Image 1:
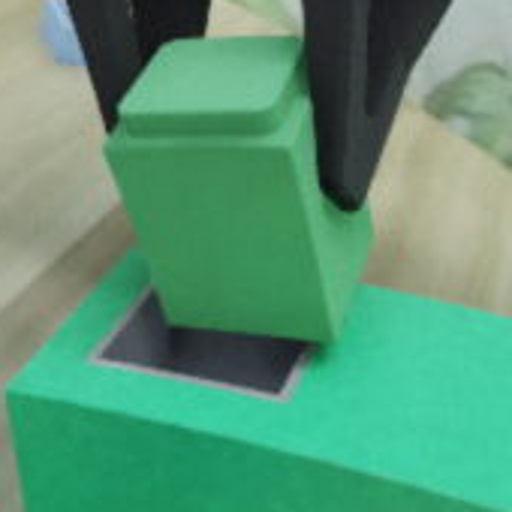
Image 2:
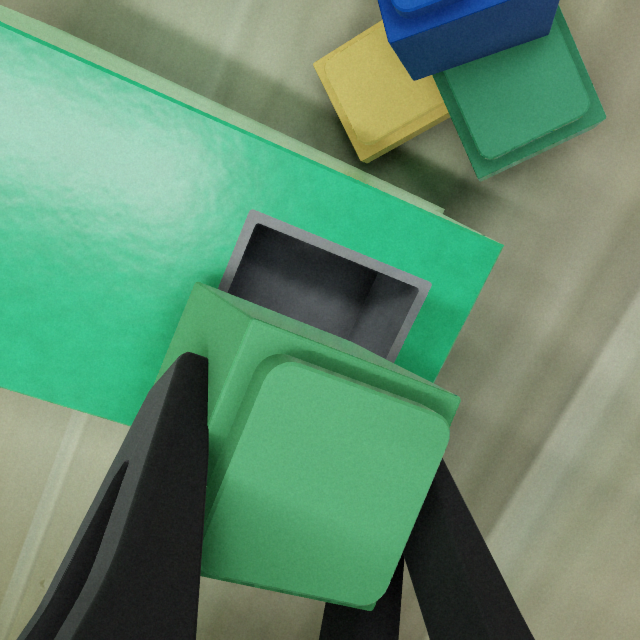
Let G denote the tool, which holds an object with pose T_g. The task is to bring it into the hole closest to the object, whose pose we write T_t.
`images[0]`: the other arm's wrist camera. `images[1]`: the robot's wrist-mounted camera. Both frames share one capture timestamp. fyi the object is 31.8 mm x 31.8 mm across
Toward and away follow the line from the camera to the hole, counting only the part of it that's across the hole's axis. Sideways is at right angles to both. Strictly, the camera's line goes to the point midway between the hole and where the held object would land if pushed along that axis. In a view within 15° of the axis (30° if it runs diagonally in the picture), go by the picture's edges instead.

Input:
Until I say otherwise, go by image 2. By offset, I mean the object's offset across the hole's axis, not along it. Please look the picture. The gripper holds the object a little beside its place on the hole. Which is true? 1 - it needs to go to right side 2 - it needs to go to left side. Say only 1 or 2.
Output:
1
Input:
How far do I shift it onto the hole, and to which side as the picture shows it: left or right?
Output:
13 mm to the right
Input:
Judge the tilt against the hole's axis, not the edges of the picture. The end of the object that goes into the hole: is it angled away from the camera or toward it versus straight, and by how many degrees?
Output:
Away from the camera, 6°
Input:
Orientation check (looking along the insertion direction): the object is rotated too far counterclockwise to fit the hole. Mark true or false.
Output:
False
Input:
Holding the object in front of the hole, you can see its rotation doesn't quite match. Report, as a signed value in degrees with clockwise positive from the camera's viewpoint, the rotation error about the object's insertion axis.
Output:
+2 degrees
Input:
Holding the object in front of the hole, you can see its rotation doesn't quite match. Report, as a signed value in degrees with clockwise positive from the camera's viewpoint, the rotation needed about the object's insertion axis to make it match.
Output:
-2 degrees
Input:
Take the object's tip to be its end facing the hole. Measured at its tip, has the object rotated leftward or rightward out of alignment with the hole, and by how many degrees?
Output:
Leftward, 13°
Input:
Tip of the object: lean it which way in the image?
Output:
Right
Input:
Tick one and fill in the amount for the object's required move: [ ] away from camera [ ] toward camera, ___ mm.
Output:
Toward camera, 6 mm
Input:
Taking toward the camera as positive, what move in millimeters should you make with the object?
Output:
6 mm
